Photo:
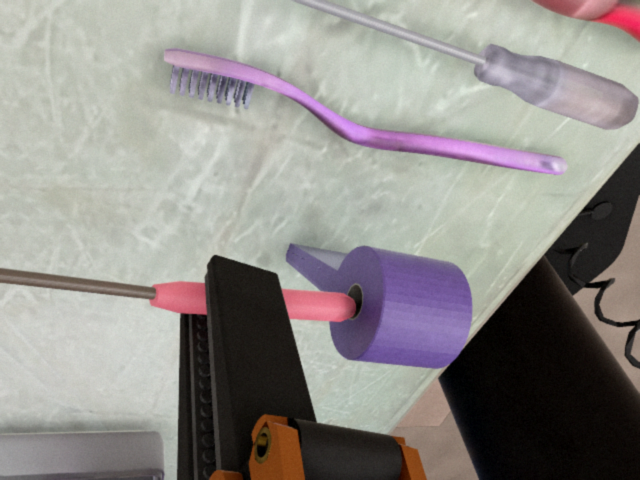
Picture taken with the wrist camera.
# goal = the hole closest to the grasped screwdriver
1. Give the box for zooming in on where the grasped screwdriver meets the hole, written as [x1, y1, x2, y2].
[270, 220, 410, 360]
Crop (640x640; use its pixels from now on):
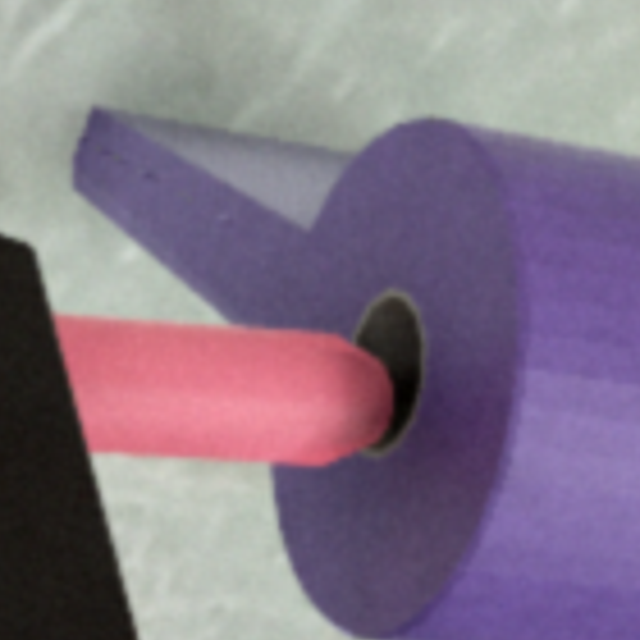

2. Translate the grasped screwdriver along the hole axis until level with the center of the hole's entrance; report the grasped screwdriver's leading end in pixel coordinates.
(395, 406)

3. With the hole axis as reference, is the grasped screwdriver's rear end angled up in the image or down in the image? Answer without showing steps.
down

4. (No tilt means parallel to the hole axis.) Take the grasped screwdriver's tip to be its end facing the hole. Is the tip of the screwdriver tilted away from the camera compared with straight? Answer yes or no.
yes

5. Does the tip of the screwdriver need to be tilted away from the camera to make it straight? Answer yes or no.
no

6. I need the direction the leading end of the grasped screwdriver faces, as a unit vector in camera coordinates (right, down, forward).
[0.75, 0.14, 0.64]

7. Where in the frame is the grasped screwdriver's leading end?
(362, 401)

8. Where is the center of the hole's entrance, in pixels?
(383, 374)

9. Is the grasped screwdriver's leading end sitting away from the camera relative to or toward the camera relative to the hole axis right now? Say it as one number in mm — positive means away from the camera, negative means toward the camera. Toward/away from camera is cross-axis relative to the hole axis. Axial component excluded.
-2.6

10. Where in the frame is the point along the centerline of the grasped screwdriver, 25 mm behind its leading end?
(105, 379)
